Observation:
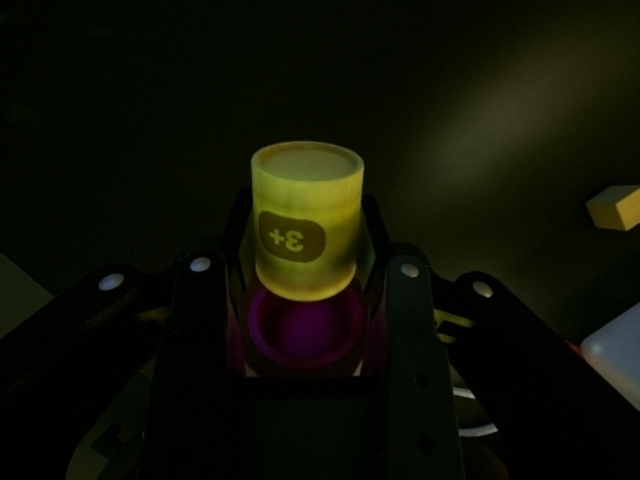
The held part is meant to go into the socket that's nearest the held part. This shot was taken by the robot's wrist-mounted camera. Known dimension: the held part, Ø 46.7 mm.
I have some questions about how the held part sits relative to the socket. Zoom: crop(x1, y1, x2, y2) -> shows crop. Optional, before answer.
crop(190, 160, 510, 480)
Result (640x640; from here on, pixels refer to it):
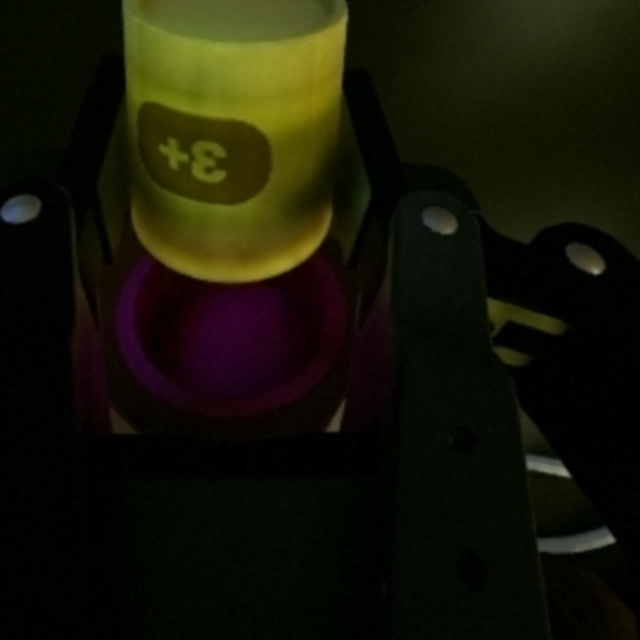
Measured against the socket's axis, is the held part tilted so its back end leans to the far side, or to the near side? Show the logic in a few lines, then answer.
Leading end at [232, 200]
30 mm back along its center line: [235, 90]
If it were straight, that would be at [232, 87]
The difference has a component of 3.2 px to the near side
At about 2.42 px/mm, that's 3.2 / 2.42 = 1.3 mm
Its back end leans asin(1.3 / 30) = 2° that way, so its leading end points to the far side
Answer: near side
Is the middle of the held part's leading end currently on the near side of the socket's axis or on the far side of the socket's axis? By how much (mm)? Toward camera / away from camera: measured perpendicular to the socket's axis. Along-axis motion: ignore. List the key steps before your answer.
Leading end at [232, 200], socket at [232, 300]
Gap along the axis ≈ 27.9 mm
Pushed straight in, it lands at [233, 277]
Its miss has a component of 23.1 px to the far side
Scale that way ≈ 3.07 px/mm
Offset = 23.1 / 3.07 = 7.5 mm
Answer: far side, 7.5 mm
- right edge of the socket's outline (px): [329, 298]
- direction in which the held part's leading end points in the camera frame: [-0.05, 0.77, 0.63]
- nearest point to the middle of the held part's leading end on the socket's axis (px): [232, 222]
